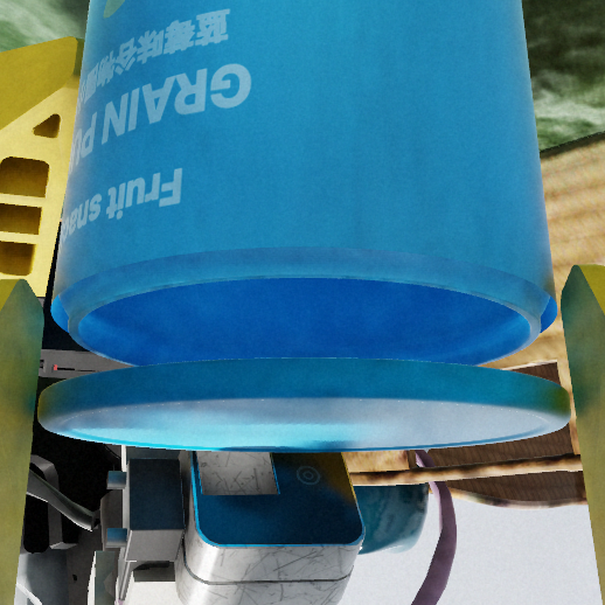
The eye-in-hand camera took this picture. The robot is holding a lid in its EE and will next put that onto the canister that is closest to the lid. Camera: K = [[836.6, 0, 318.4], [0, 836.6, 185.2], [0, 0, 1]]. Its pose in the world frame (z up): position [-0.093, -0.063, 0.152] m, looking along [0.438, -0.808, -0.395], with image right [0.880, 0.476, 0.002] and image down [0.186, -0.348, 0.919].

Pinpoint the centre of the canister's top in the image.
(305, 342)

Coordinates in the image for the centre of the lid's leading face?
(305, 403)

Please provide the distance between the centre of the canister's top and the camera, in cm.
16.6 cm

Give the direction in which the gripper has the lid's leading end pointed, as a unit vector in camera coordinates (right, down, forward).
[0.00, -0.93, 0.38]

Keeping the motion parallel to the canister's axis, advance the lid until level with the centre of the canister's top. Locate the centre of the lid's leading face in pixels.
(305, 350)

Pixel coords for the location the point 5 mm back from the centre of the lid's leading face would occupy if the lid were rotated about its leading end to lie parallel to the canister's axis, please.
(305, 429)

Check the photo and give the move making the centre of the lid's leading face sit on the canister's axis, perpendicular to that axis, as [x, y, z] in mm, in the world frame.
[-3.5, 6.4, 0.0]

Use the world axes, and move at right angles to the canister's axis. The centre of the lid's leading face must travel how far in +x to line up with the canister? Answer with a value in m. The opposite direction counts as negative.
-0.0035

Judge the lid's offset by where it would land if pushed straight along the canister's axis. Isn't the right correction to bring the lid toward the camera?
Yes

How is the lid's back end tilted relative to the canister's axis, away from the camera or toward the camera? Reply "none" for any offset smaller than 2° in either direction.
none

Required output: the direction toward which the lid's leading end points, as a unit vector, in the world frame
[-0.01, 0.02, -1.00]

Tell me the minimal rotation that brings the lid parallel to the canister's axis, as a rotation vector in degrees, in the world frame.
[-1, -1, 0]

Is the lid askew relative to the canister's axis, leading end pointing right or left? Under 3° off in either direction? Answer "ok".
ok

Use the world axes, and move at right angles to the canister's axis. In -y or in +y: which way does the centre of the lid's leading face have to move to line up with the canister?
+y
